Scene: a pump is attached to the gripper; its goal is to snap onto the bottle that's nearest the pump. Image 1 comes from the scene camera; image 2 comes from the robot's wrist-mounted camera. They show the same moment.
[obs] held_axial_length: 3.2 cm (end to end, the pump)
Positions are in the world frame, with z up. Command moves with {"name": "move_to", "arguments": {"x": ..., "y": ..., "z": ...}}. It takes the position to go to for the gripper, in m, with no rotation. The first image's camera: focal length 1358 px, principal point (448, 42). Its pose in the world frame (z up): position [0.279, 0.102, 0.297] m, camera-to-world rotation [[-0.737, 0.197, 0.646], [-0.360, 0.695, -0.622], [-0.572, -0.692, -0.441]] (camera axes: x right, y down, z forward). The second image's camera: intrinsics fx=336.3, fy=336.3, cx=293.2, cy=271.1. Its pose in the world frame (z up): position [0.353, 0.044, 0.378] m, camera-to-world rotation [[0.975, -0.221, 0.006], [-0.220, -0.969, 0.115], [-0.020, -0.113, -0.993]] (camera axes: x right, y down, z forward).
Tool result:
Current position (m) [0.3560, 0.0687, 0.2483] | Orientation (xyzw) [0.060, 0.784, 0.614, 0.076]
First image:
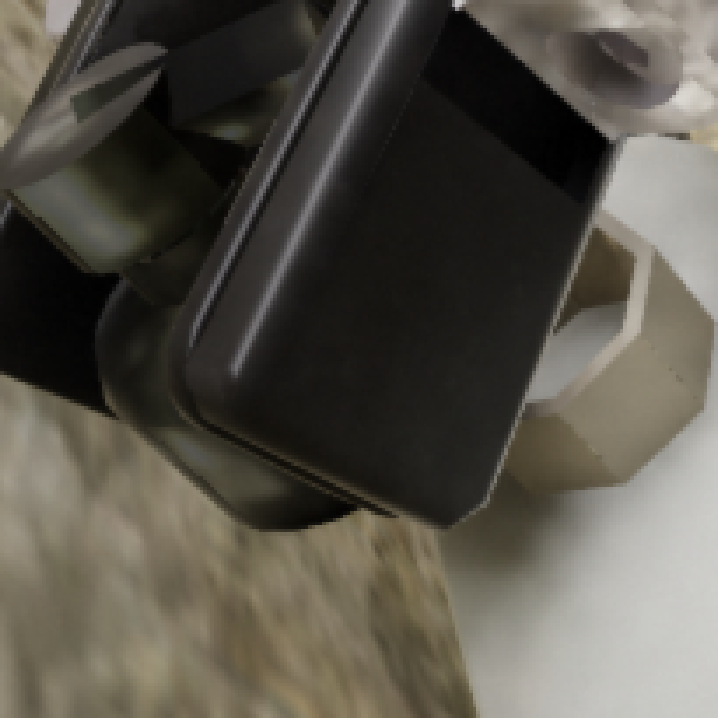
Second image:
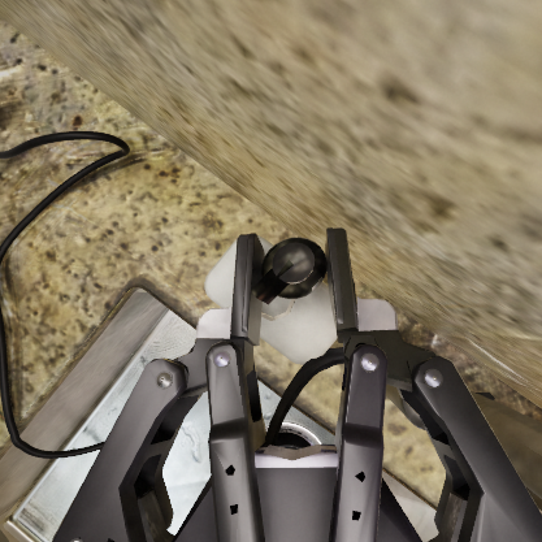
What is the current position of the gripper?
[0.3560, 0.0687, 0.2483]
